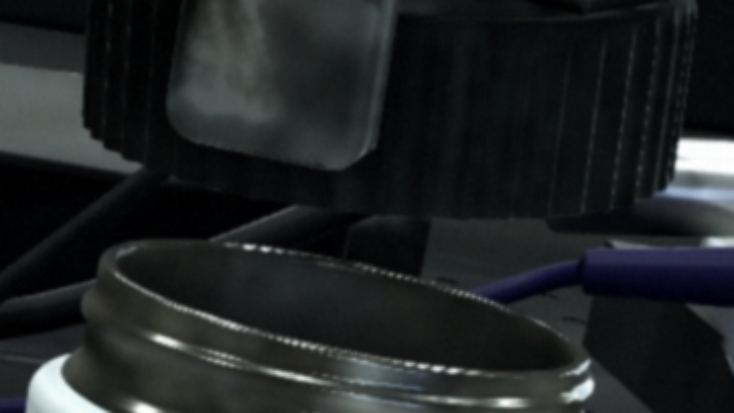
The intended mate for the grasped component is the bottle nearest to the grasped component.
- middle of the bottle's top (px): (347, 304)
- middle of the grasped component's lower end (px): (378, 147)
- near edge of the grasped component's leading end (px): (365, 216)
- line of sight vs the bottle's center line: 79°
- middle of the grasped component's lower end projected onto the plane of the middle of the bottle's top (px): (346, 296)
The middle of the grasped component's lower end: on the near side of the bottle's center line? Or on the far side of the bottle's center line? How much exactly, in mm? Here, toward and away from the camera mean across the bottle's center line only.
4.5 mm to the far side
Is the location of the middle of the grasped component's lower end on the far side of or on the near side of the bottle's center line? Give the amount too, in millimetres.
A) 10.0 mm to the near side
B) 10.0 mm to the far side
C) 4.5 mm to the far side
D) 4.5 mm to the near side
C
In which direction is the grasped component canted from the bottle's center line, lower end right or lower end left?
right
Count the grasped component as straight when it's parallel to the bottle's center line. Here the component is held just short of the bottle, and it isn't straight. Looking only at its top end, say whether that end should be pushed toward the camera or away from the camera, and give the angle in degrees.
Away from the camera, 4°
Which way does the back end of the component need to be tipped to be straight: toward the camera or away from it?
The back end needs to be tipped away from the camera.
